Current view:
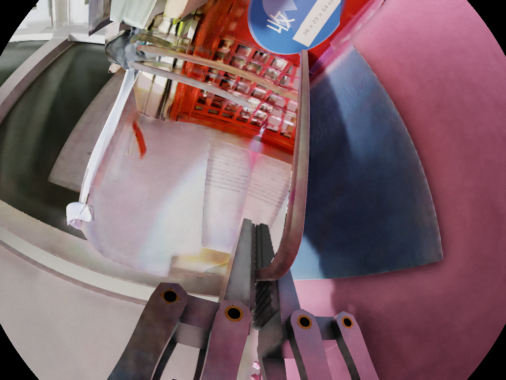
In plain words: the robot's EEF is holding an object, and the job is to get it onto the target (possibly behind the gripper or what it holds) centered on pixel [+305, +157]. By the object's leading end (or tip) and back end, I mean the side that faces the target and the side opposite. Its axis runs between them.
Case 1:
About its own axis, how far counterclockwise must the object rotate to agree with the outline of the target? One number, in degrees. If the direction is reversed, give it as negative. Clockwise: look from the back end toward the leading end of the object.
-1

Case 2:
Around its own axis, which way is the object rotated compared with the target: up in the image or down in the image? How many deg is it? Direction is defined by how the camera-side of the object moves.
1° up

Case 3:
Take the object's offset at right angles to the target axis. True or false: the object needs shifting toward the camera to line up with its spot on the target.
True

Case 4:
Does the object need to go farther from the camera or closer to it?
Closer to the camera, by 7.5 mm.

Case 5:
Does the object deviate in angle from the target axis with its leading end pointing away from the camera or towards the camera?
towards

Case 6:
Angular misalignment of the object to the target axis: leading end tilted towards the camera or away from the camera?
towards
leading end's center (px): [274, 155]
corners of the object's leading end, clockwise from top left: [308, 47], [299, 279], [231, 281], [267, 129]
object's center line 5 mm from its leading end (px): [268, 153]
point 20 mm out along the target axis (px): [285, 148]
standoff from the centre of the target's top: 23.4 mm
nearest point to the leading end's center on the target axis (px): [281, 147]
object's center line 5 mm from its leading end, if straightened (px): [268, 153]
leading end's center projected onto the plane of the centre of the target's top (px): [297, 164]
